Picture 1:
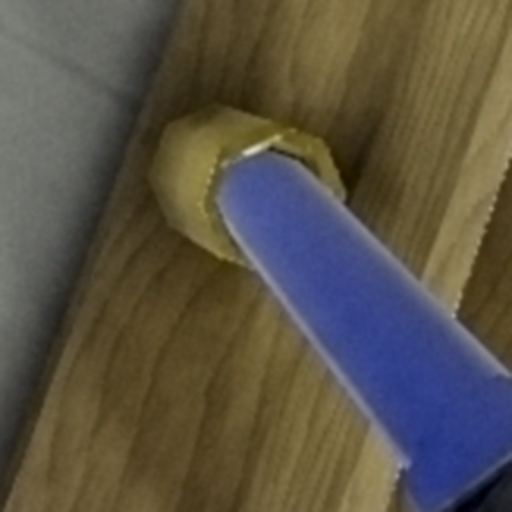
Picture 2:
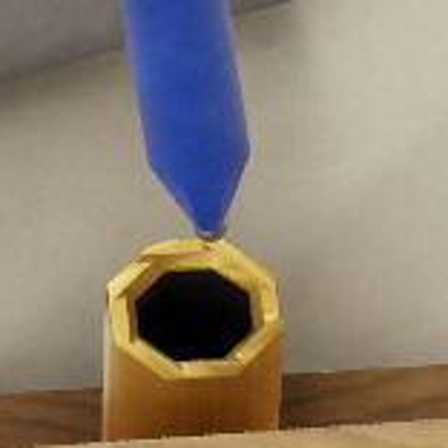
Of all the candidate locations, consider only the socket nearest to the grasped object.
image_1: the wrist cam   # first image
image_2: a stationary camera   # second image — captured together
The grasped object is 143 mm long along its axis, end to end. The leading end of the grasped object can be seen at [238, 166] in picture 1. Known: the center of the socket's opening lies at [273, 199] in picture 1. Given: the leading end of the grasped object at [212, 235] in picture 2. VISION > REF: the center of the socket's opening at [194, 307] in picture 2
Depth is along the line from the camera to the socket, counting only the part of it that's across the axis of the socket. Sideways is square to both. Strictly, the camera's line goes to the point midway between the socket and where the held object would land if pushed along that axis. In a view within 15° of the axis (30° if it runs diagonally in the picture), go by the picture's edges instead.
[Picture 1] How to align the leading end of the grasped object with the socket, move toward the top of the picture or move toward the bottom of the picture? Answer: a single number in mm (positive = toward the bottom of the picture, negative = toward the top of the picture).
1.6
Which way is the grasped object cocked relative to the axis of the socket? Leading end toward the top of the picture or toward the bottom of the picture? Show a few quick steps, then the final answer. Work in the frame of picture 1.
Leading end at [238, 166]
50 mm back along its center line: [340, 285]
If it were straight, that would be at [372, 230]
The difference has a component of 63.3 px toward the bottom of the picture
At about 10.72 px/mm, that's 63.3 / 10.72 = 5.9 mm
Its tail end leans asin(5.9 / 50) = 7° that way, so its leading end points toward the top of the picture
So: up
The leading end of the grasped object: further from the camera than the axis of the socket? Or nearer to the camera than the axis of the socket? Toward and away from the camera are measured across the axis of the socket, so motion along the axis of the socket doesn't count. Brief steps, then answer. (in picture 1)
Picture 1: leading end at [238, 166], socket at [273, 199]
Picture 2: leading end at [212, 235], socket at [194, 307]
Let g be the gap along the axis, d the offset away from picture 1's camera, and s the offset downward in picture 1
s ≈ -1.6 mm
In picture 1 it looks -5.4 mm out along the axis: 0.3 g + 0.95 d + 0.01 s = -5.4
In picture 2 it looks 7.1 mm out along the axis: 0.59 g - 0.81 d - 0.01 s = 7.1
Solving: g = 2.9 mm, d = -6.6 mm
So: nearer
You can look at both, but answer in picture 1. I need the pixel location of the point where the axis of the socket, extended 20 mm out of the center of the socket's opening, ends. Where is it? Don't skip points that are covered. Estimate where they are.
[322, 223]
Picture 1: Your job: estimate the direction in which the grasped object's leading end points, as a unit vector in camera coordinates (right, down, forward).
[-0.26, -0.12, 0.96]
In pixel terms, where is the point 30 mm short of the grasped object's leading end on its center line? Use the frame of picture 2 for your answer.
[181, 44]
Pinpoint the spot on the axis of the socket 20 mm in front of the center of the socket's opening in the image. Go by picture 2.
[198, 183]
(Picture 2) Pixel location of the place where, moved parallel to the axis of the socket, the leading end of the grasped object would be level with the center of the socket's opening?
[212, 253]
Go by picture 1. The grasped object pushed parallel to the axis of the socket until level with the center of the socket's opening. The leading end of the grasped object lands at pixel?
[231, 162]
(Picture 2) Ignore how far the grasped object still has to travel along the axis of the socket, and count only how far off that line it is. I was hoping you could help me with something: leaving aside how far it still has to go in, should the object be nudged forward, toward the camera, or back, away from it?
forward
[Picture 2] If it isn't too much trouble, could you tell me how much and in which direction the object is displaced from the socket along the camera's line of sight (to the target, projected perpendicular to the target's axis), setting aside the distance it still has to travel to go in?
6.7 mm away from the camera
